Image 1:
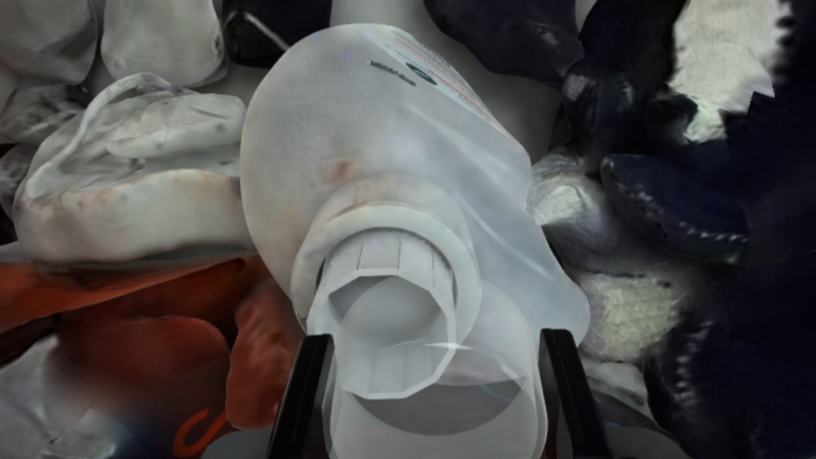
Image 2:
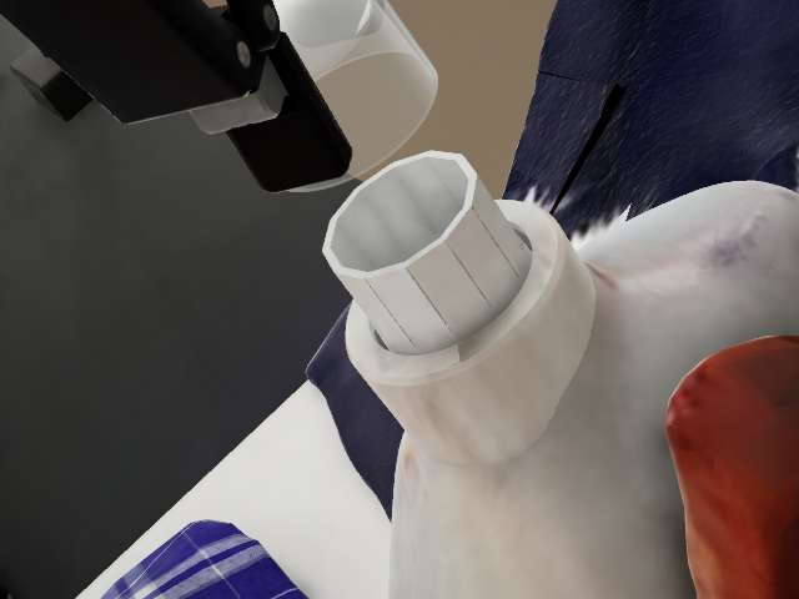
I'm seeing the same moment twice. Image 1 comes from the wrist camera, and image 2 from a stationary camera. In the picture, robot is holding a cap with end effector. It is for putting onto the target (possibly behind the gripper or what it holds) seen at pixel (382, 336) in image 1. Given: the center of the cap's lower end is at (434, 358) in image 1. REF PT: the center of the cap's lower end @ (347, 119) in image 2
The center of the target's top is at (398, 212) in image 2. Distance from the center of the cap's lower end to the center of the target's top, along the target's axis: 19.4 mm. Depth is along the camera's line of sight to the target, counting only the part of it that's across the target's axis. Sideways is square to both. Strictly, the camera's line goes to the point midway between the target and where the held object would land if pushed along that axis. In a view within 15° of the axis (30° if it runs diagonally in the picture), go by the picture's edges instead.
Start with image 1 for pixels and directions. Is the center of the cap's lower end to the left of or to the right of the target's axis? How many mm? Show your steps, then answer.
Leading end at (434, 358), target at (382, 336)
Gap along the axis ≈ 19.4 mm
Pushed straight on, it lands at (432, 318)
Its miss has a component of 49.5 px right
Scale that way ≈ 3.82 px/mm
Offset = 49.5 / 3.82 = 13.0 mm
=> 13.0 mm right

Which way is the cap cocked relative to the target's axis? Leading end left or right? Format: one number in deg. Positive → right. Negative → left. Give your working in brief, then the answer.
Leading end at (434, 358)
20 mm back along its center line: (434, 415)
If it were straight, that would be at (436, 412)
The difference has a component of 2.3 px left
At about 5.01 px/mm, that's 2.3 / 5.01 = 0.5 mm
Its rear end leans asin(0.5 / 20) = 1° that way, so its leading end points right
=> 1

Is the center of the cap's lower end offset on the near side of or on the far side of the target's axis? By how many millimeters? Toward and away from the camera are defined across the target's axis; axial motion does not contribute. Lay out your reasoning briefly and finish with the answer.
Image 1: leading end at (434, 358), target at (382, 336)
Image 2: leading end at (347, 119), target at (398, 212)
Let g be the gap along the axis, d the offset away from image 1's camera, and s the offset to the right in image 1
s ≈ 12.9 mm
In image 1 it looks 3.7 mm out along the axis: 0.5 g + 0.86 d - 0.07 s = 3.7
In image 2 it looks 23.9 mm out along the axis: 0.84 g - 0.31 d + 0.45 s = 23.9
Solving: g = 19.4 mm, d = -5.9 mm
=> 5.9 mm to the near side

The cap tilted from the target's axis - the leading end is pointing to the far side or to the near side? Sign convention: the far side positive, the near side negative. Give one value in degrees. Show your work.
If it were straight, the cap would be seen about 32° from end-on
It's seen about 34° from end-on
Its rear end leans 34 - 32 = 2° to the far side, so its leading end points to the near side
=> -2

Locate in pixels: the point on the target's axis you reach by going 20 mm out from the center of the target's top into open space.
(377, 380)

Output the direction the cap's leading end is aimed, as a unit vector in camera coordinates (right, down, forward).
[0.04, -0.38, 0.93]

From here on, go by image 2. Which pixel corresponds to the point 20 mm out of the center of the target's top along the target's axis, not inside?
(354, 150)

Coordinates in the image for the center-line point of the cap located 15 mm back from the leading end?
(315, 71)

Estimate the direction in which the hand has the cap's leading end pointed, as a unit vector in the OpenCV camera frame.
[0.45, 0.65, 0.61]

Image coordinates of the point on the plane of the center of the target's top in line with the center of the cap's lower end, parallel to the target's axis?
(388, 179)
